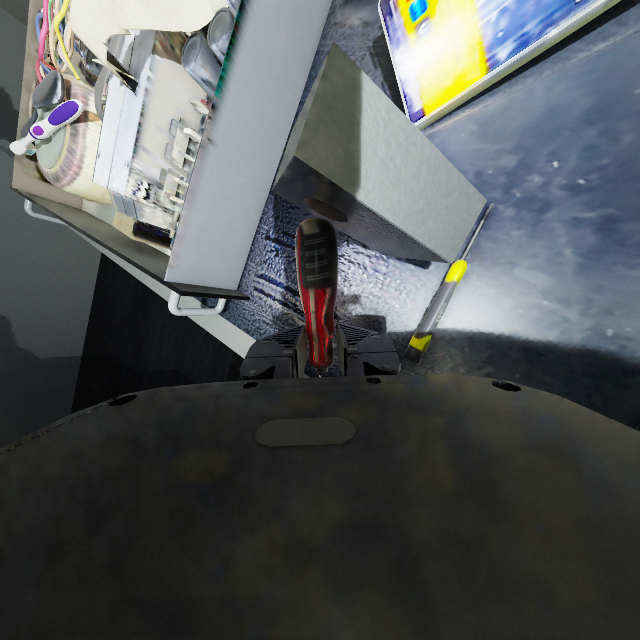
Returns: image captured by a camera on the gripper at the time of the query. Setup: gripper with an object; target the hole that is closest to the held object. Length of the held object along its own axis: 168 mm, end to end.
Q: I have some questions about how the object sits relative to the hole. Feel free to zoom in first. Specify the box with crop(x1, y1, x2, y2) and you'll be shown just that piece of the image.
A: crop(130, 110, 380, 360)
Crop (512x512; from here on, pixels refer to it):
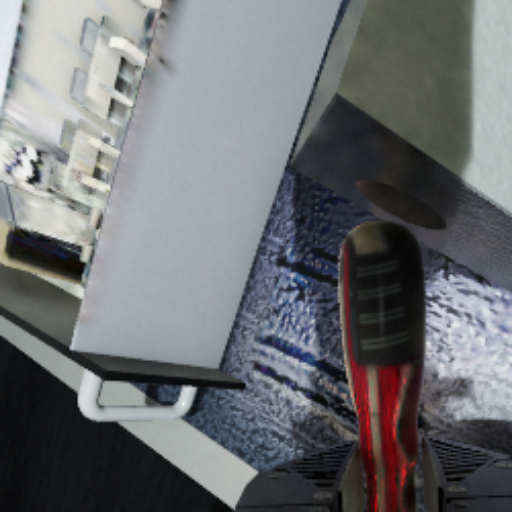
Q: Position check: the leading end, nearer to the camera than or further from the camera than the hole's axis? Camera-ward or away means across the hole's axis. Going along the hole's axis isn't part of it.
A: further
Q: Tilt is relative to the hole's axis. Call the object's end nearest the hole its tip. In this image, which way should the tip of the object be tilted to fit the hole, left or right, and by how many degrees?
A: Right, 25.7 degrees
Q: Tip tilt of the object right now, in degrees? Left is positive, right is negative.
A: +25.7°
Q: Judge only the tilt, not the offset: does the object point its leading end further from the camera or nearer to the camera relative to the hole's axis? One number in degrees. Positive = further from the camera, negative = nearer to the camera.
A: 3.4
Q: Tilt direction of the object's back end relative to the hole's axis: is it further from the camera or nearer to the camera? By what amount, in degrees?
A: nearer, 3.4°
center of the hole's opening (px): (402, 206)
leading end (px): (379, 221)
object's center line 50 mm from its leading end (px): (386, 362)
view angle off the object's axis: 76.1°
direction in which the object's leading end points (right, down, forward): [-0.05, -0.98, -0.21]
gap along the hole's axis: 5.6 mm
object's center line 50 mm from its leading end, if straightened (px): (328, 351)
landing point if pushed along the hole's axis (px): (385, 206)
